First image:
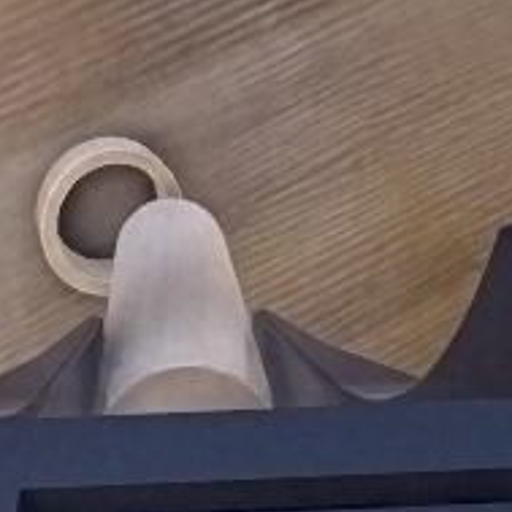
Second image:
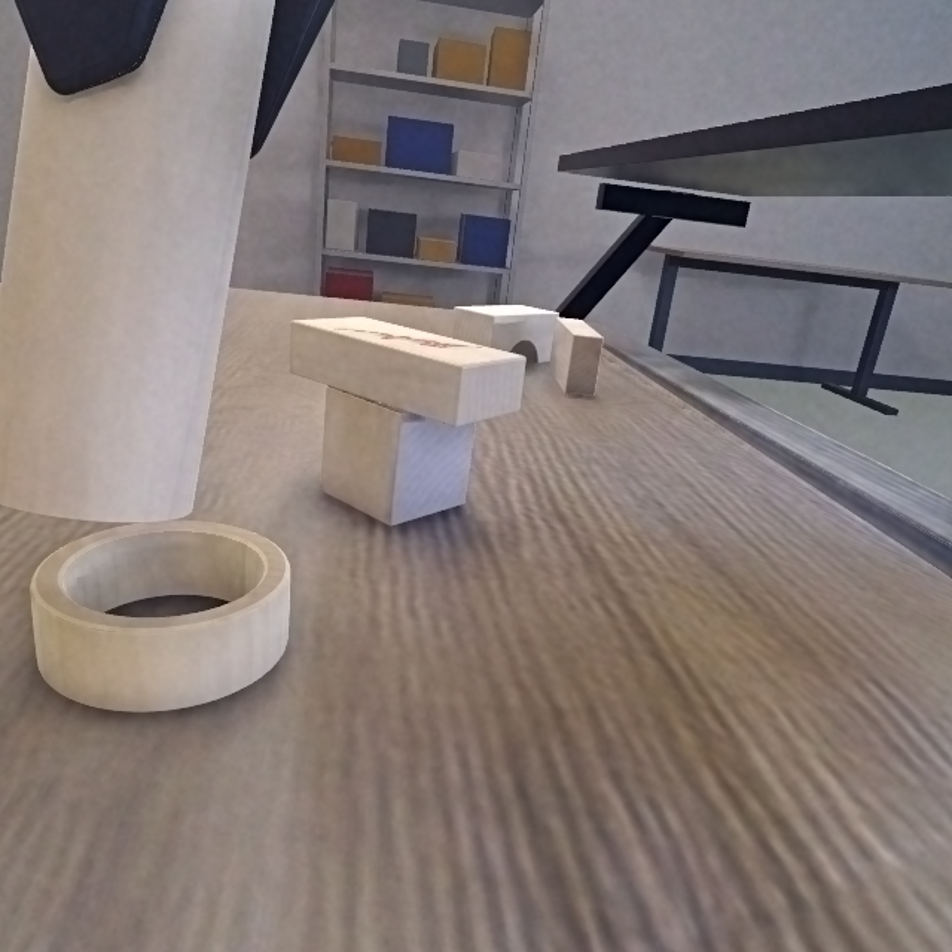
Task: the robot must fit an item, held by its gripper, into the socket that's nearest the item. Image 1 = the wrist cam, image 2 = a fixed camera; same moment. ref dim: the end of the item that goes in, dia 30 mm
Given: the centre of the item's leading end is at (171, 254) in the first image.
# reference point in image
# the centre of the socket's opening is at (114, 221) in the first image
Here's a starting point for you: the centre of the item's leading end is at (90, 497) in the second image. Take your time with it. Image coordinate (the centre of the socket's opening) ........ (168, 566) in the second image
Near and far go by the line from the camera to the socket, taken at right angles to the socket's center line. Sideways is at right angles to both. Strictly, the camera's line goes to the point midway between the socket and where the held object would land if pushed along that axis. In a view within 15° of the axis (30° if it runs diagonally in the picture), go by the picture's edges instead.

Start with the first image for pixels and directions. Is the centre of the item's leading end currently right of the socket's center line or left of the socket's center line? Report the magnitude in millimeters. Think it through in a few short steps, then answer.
Leading end at (171, 254), socket at (114, 221)
Gap along the axis ≈ 16.5 mm
Pushed straight in, it lands at (156, 233)
Its miss has a component of 42.1 px right
Scale that way ≈ 3.39 px/mm
Offset = 42.1 / 3.39 = 12.4 mm
Answer: Right, 12.4 mm
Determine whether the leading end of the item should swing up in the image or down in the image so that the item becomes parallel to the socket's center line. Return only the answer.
Up
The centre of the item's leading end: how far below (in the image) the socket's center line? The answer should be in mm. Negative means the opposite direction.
+4.6
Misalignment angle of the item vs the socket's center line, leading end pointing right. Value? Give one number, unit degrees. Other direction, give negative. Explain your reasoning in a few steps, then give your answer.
Leading end at (171, 254)
50 mm back along its center line: (177, 340)
If it were straight, that would be at (234, 345)
The difference has a component of 55.3 px left
At about 4.72 px/mm, that's 55.3 / 4.72 = 11.7 mm
Its tail end leans asin(11.7 / 50) = 14° that way, so its leading end points right
Answer: +14
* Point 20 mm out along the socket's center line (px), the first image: (128, 246)
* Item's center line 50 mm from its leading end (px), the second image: (137, 168)
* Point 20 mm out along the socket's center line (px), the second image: (165, 459)
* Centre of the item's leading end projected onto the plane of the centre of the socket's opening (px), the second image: (96, 591)
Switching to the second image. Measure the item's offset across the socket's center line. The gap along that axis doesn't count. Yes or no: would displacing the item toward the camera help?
No
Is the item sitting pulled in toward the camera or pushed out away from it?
Pulled in toward the camera, 7.0 mm.
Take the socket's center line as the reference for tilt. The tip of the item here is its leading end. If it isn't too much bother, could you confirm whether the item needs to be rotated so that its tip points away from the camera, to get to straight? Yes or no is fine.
Yes
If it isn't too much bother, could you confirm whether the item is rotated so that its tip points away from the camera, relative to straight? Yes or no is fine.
No
